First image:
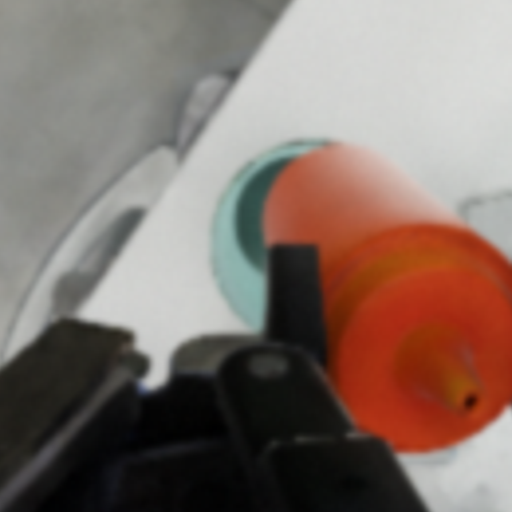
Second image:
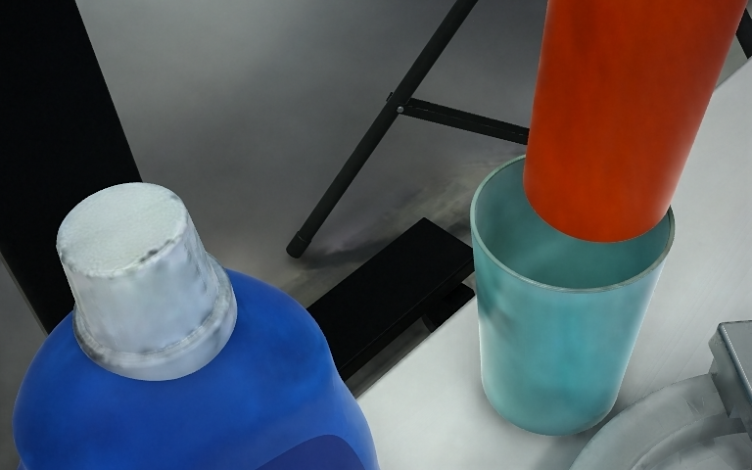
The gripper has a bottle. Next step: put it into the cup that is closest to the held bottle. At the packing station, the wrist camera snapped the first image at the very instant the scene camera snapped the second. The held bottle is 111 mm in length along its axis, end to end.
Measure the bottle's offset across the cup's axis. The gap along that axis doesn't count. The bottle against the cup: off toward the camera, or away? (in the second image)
away
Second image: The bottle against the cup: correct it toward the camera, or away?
toward the camera
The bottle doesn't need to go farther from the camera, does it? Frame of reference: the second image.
No, it doesn't.
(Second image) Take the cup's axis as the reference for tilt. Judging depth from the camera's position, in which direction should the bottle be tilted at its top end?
Away from the camera's position
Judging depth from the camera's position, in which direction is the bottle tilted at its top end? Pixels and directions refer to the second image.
Toward the camera's position
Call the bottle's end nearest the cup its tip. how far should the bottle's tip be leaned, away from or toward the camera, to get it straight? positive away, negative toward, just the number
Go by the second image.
-6.9°
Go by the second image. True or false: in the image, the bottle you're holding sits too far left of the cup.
False
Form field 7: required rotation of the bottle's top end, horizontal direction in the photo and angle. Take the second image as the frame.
Left, 3.5°
